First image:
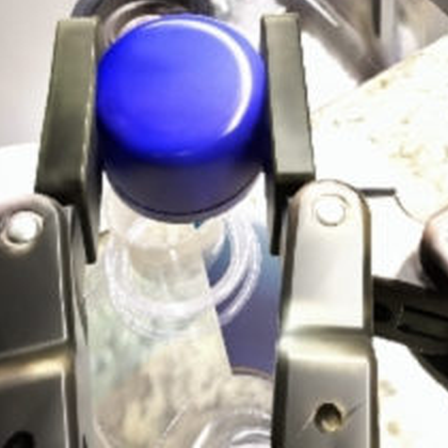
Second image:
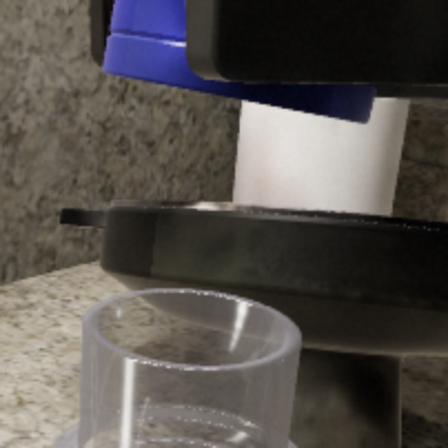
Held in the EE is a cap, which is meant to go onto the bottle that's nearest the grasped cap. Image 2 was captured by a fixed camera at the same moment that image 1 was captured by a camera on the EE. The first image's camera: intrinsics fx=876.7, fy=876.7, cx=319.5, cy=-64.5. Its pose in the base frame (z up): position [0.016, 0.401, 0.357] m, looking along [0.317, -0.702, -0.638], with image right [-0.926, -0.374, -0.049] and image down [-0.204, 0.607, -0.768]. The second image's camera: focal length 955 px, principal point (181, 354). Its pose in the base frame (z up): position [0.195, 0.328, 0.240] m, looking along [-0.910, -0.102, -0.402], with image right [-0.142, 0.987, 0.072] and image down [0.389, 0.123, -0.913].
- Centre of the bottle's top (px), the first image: (164, 197)
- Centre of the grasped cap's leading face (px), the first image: (186, 146)
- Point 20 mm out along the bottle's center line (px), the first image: (147, 138)
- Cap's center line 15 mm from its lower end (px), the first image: (181, 104)
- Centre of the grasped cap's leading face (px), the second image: (235, 99)
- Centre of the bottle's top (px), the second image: (192, 326)
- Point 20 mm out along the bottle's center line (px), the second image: (206, 153)
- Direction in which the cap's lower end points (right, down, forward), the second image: [-0.18, 0.95, 0.26]
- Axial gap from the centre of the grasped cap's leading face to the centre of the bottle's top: 0.0243 m
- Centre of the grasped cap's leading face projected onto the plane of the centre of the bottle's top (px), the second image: (216, 298)
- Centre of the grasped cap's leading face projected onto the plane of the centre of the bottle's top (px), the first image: (203, 219)
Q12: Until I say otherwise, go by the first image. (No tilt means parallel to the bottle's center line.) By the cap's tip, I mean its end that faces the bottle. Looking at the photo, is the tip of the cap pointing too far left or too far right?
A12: It's pointing too far left.
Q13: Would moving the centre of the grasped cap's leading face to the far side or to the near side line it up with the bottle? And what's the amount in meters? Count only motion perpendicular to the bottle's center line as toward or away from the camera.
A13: Far side, 0.0080 m
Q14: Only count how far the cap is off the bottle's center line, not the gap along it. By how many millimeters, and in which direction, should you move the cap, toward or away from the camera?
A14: 8.0 mm away from the camera
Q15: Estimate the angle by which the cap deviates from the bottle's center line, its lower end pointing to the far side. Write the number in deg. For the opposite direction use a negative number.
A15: 9.9
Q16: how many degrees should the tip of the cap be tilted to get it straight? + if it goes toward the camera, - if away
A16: +9.9°
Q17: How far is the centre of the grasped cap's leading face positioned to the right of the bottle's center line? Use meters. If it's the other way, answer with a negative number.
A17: 0.0066
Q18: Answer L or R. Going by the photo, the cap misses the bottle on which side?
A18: R
